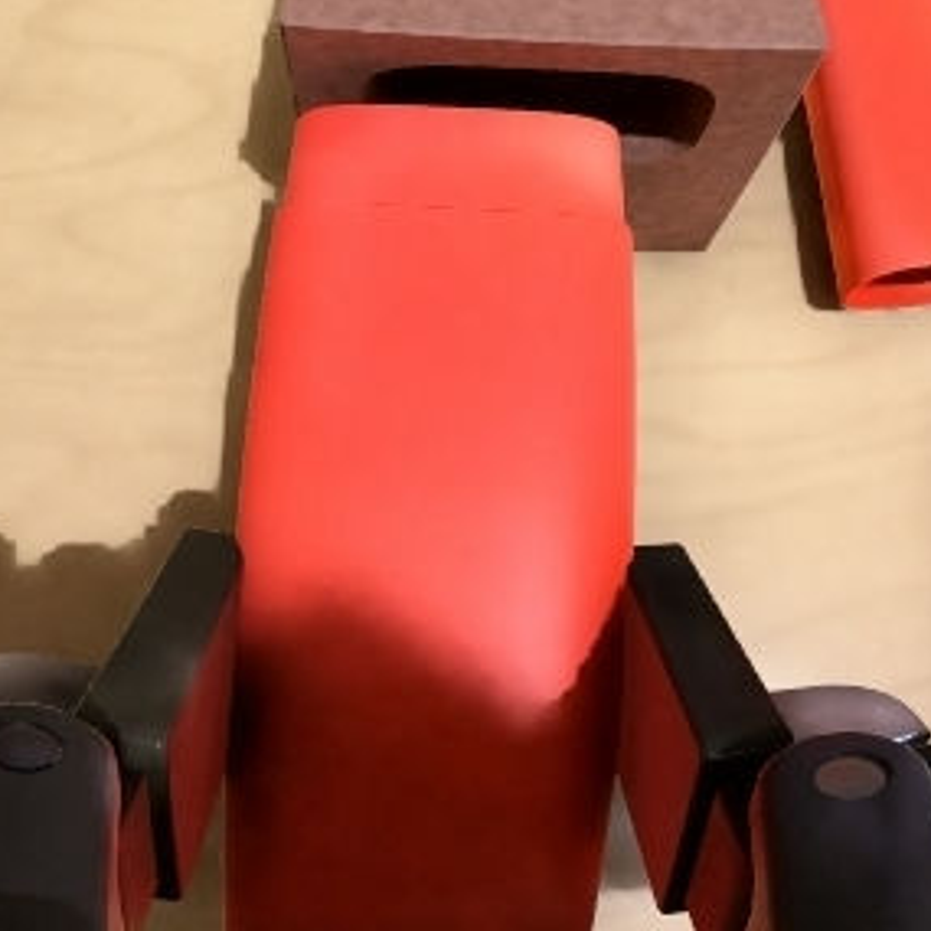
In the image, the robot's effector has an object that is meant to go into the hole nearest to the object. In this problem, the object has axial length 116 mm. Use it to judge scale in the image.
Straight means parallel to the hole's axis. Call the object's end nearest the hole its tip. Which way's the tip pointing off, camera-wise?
Toward the camera.
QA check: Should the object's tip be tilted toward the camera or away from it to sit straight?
The tip should be tilted 2° away from the camera.
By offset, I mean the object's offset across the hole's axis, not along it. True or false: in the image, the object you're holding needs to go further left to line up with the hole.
False
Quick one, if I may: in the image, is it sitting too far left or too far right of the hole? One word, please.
left
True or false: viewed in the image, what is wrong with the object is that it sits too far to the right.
False
